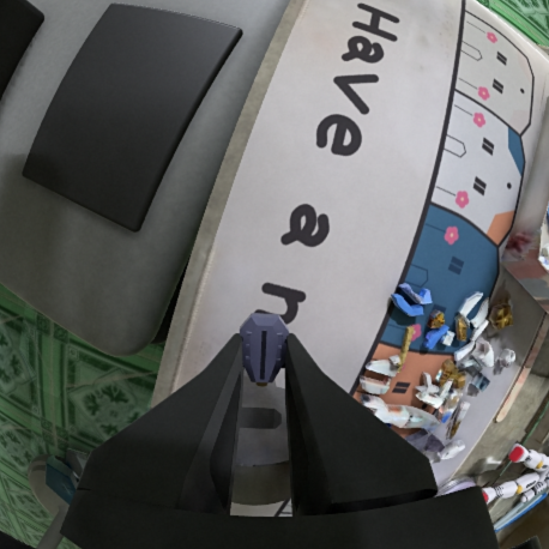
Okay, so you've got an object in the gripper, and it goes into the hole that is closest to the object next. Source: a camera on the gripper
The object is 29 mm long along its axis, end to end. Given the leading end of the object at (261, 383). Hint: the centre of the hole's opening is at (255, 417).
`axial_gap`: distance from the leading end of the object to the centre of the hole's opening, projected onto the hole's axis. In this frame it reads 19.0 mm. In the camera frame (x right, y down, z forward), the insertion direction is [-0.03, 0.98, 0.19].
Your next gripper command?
Move the object 1.9 mm to the left and 2.7 mm further from the camera. Then push it straight in.

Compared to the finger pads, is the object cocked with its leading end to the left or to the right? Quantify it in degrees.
Left, 2°
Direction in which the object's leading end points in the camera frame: [-0.03, 0.97, 0.22]
